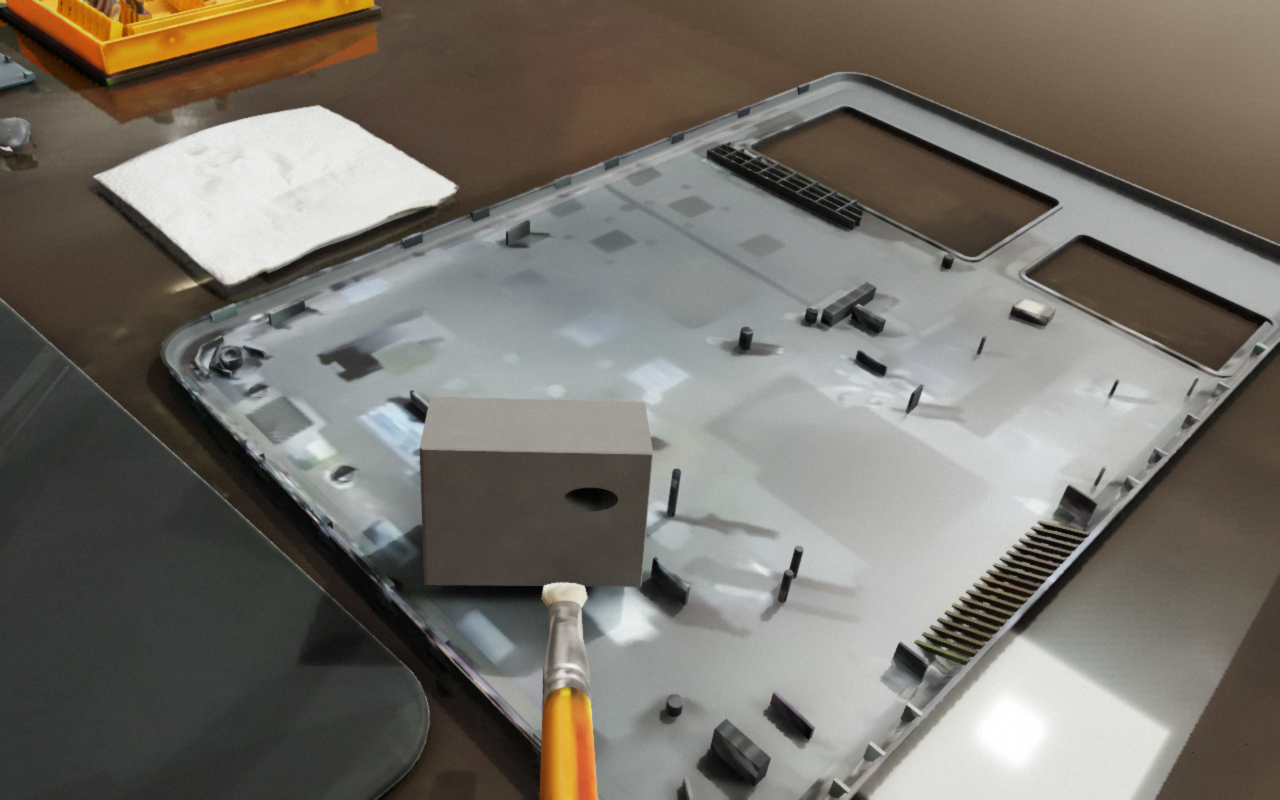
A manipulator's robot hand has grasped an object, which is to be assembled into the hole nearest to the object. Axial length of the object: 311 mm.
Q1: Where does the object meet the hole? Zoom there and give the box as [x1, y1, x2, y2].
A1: [420, 450, 730, 760]
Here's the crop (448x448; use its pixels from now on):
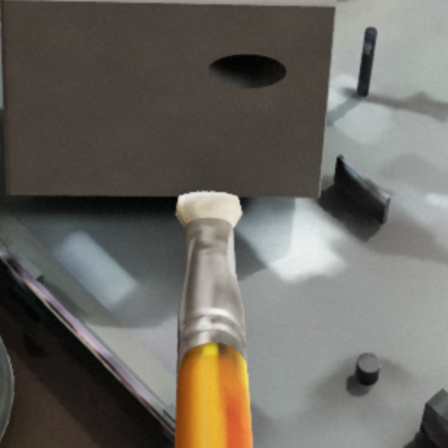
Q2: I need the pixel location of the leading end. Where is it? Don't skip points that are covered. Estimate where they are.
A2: (208, 193)
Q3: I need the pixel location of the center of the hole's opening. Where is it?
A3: (246, 71)
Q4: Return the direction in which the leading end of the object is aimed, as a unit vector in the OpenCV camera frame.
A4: [-0.08, -0.34, 0.94]
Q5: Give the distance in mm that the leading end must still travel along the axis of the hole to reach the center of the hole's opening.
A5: 25.5 mm
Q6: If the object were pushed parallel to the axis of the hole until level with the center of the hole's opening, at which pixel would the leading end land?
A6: (206, 97)
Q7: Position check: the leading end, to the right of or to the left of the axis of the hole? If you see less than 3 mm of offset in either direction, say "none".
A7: left
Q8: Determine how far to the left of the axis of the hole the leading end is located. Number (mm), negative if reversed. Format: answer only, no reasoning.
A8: 6.8
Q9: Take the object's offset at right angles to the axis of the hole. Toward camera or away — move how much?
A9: 4.8 mm toward the camera.
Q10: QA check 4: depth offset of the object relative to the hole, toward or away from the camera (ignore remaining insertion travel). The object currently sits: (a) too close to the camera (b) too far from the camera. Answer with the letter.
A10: b
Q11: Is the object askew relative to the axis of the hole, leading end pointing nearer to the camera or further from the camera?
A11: further
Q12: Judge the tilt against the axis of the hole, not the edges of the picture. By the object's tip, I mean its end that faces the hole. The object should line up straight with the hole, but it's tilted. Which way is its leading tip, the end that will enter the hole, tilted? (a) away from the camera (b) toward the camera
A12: a
